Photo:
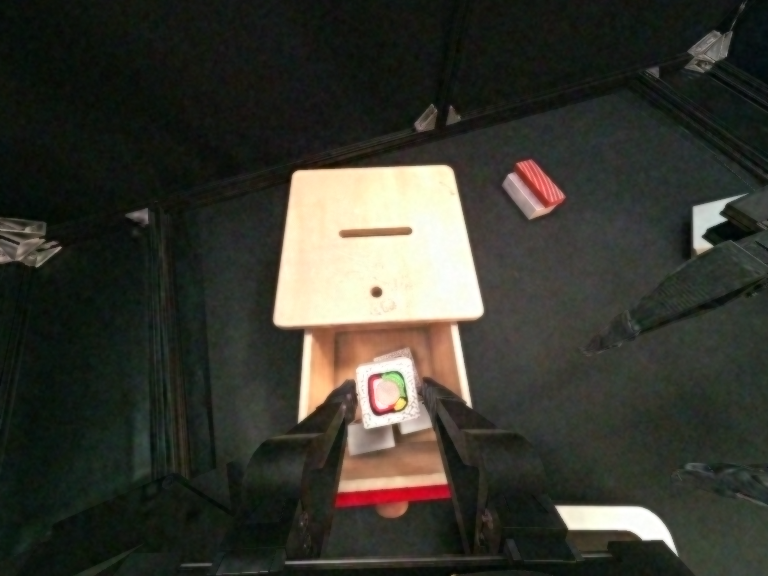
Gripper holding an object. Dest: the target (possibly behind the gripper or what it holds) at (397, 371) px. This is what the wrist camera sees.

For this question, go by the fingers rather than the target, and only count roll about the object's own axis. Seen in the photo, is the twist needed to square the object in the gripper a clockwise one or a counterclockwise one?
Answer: It's a clockwise twist.

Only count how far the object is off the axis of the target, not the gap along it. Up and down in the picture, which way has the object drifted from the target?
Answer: Down

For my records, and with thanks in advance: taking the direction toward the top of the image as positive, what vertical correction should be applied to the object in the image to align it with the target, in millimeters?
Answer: +12.7 mm

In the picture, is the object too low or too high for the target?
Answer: It's too low in the picture.

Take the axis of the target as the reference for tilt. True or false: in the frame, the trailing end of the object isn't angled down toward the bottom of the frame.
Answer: False

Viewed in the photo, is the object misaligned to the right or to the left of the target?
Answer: Left

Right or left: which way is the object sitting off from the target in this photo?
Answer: left

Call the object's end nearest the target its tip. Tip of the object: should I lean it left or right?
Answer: Right.

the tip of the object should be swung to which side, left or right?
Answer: right

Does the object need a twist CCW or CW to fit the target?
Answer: It needs a 9° twist CCW.

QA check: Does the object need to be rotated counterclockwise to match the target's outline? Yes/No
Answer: Yes
